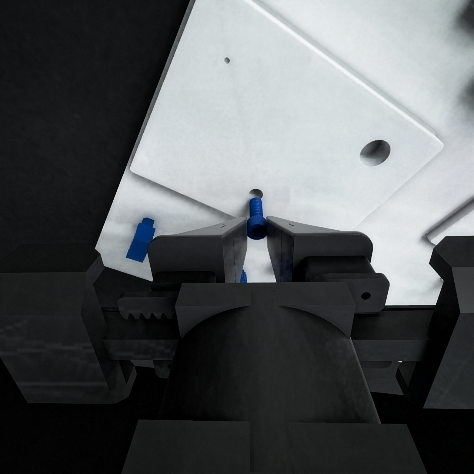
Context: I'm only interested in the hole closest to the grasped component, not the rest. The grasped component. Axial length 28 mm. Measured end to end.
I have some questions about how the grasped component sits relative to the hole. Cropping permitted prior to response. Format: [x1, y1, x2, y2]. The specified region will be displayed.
[200, 150, 300, 250]
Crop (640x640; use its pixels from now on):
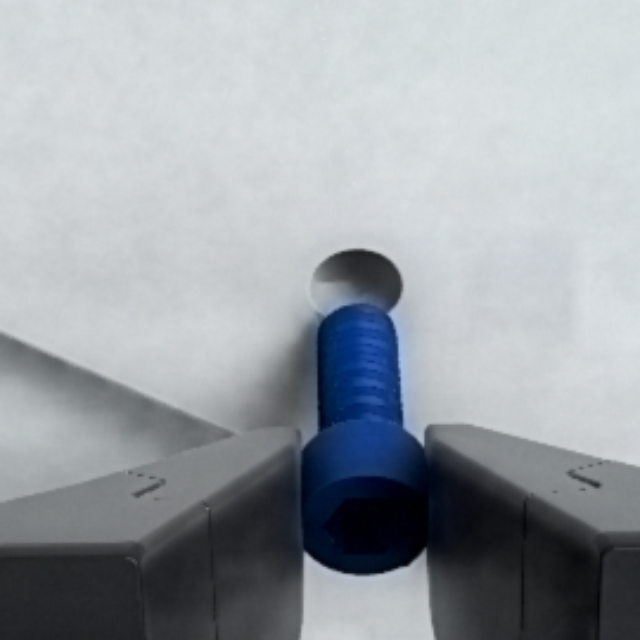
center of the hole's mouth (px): (355, 288)
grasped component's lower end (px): (356, 335)
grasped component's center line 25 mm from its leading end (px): (364, 503)
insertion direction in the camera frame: [0.00, -0.69, 0.72]
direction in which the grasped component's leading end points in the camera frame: [0.02, -0.69, 0.72]
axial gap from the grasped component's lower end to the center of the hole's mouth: 1.9 mm
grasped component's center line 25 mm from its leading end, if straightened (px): (369, 503)
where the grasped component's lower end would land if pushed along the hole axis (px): (355, 324)
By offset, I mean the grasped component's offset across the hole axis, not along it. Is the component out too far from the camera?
Yes
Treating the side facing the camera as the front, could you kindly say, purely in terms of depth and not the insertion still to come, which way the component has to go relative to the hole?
Toward the front
